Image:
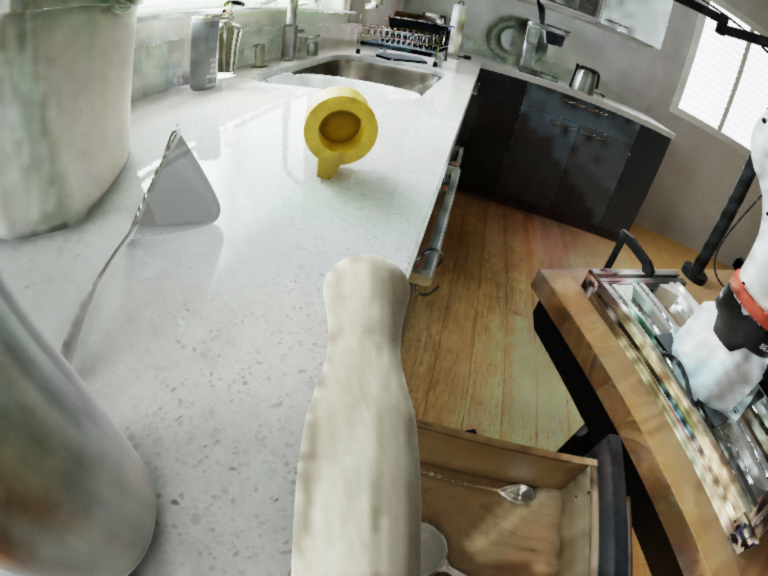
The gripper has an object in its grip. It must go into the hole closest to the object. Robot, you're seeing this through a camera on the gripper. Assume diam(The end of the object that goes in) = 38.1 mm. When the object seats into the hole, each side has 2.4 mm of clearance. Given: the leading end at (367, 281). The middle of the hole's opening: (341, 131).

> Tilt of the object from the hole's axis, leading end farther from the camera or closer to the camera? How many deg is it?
3° closer
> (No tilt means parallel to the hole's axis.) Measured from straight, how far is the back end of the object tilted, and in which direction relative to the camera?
3°, away from the camera
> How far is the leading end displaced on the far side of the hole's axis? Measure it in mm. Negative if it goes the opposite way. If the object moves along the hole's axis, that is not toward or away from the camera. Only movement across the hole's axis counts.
-4
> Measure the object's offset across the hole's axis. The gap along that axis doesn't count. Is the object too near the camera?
Yes
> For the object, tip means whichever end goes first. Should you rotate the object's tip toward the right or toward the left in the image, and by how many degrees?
Toward the left, 10°
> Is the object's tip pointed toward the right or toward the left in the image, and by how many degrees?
Toward the right, 10°
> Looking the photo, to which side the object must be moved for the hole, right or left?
Right
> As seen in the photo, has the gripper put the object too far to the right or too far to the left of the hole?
It has put it too far to the left.
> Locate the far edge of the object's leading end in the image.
(372, 306)
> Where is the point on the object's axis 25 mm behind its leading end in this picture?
(365, 325)
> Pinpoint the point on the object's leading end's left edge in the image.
(329, 284)
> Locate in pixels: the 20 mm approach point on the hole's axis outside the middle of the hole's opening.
(342, 138)
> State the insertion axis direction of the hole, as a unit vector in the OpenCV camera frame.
[-0.16, -0.66, 0.73]
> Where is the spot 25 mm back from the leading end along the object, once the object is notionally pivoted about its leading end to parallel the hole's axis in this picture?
(375, 321)
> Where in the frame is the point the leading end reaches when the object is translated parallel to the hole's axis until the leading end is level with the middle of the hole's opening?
(337, 128)
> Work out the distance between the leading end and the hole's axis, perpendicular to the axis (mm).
5
